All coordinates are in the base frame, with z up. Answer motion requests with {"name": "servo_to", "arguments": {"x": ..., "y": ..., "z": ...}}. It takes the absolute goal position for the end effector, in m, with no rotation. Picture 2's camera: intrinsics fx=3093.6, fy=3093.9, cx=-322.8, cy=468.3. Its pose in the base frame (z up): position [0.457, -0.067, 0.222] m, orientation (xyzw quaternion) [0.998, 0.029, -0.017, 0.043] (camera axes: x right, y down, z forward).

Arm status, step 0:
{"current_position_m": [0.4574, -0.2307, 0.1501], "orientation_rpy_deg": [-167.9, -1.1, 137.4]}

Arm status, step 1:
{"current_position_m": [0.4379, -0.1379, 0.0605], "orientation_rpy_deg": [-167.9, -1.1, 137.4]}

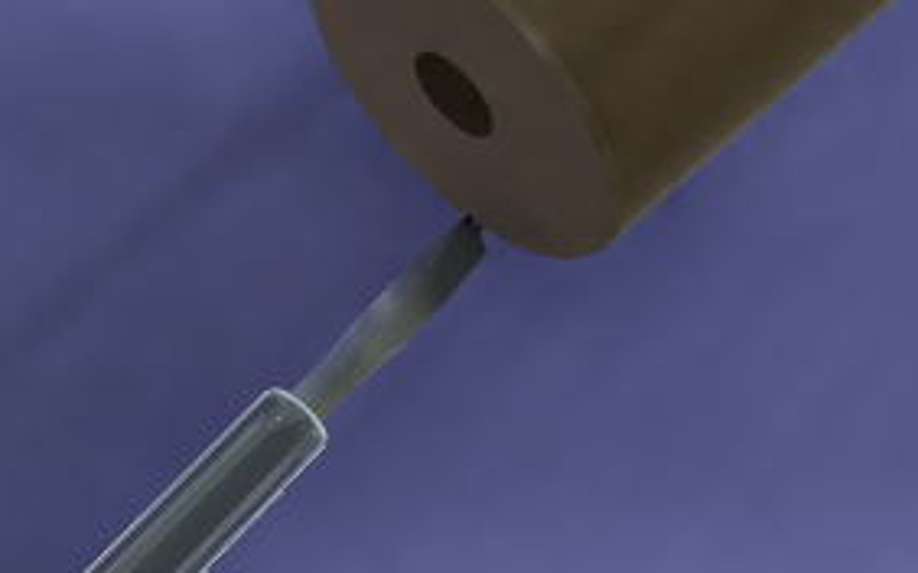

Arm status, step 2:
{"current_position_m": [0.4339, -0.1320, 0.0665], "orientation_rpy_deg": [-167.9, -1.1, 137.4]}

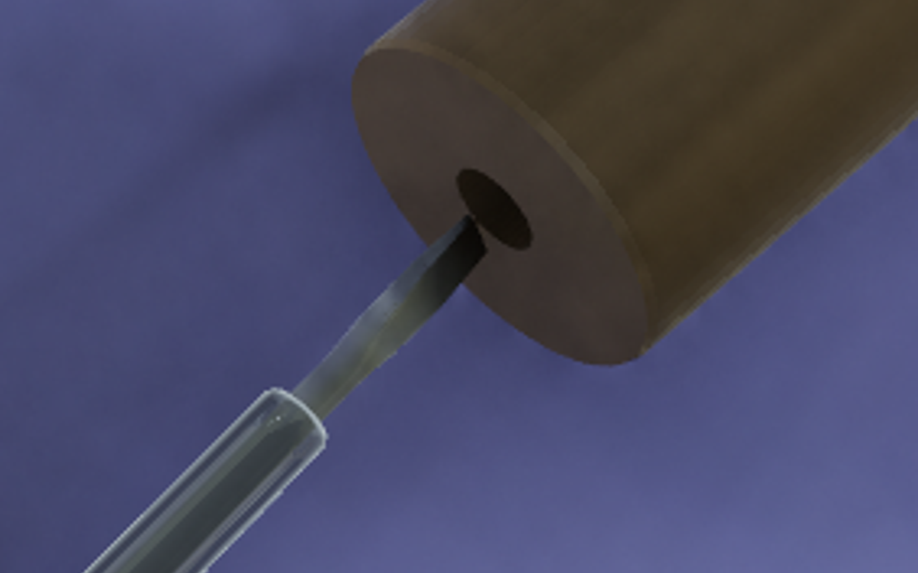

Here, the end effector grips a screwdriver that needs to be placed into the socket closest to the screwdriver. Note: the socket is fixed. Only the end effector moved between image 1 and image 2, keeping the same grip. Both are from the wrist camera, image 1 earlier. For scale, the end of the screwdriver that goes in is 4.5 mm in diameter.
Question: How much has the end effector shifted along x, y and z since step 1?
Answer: [-0.0040, 0.0059, 0.0060]
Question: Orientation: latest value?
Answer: [-167.9, -1.1, 137.4]
